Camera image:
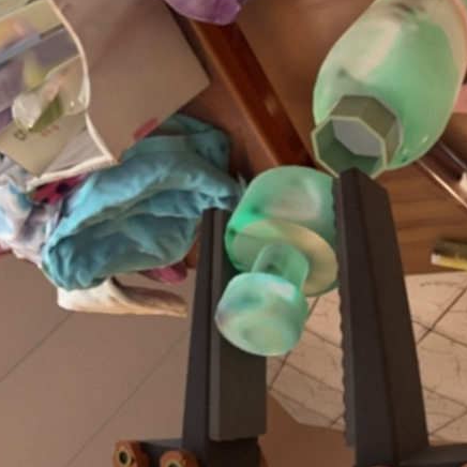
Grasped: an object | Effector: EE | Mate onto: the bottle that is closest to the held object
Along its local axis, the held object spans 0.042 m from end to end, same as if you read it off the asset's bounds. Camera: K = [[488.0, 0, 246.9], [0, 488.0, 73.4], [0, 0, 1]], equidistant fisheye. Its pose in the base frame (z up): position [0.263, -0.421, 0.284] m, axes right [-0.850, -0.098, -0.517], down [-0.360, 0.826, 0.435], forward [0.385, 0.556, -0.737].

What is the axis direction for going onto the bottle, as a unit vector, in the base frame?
[0.00, 0.00, -1.00]
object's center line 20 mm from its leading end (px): [282, 265]
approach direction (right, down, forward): [0.52, -0.43, 0.74]
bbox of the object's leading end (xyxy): [245, 165, 362, 255]
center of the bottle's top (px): [348, 150]
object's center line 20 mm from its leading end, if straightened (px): [266, 263]
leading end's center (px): [302, 213]

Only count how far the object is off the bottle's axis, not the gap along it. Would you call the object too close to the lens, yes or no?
Yes

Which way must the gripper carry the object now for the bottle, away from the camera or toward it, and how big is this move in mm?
Away from the camera, 2.1 mm.

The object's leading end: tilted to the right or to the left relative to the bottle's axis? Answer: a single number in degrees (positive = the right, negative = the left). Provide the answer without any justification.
-10.0

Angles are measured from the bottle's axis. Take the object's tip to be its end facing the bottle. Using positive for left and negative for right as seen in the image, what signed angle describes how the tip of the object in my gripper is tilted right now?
10.0°

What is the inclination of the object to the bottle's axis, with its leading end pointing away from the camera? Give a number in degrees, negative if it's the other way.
7.2

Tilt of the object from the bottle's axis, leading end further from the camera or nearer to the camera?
further

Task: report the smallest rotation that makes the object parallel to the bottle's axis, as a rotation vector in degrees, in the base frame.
[-5, 11, 0]
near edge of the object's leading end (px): [328, 173]
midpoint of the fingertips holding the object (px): [293, 207]
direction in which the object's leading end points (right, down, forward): [0.33, -0.43, 0.84]
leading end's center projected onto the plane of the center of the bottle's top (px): [349, 145]

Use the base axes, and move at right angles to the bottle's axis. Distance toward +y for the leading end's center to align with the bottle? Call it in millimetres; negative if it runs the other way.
2.2
